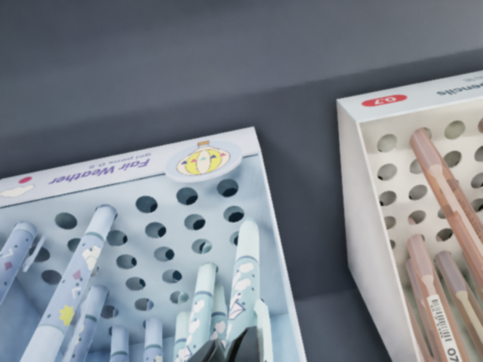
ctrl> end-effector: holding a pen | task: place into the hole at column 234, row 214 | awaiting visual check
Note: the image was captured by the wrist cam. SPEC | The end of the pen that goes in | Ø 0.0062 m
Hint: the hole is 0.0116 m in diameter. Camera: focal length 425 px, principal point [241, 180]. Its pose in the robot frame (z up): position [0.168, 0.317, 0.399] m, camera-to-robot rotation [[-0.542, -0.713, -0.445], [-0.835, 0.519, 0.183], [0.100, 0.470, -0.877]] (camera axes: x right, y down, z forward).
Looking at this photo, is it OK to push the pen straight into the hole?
Not yet. Swing the pen's tail end 7° right and 10° to the far side, pivoting on its leading end. Move the pen 0.0082 m left. Then guide it straight in.
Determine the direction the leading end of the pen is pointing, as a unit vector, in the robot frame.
[-0.20, -0.04, -0.98]
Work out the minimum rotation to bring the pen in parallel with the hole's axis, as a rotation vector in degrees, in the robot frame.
[2, -12, 0]
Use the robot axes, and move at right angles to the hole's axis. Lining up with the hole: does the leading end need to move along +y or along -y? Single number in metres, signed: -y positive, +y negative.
-0.0068
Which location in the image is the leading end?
[249, 217]
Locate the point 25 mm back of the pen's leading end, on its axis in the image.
[248, 239]
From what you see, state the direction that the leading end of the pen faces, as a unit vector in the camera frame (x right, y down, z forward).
[0.04, -0.34, 0.94]
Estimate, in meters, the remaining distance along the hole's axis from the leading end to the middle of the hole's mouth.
0.0035 m
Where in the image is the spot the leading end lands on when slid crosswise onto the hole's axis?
[234, 218]
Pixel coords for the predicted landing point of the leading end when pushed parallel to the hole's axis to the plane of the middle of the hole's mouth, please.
[249, 214]
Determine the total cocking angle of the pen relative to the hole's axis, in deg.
12
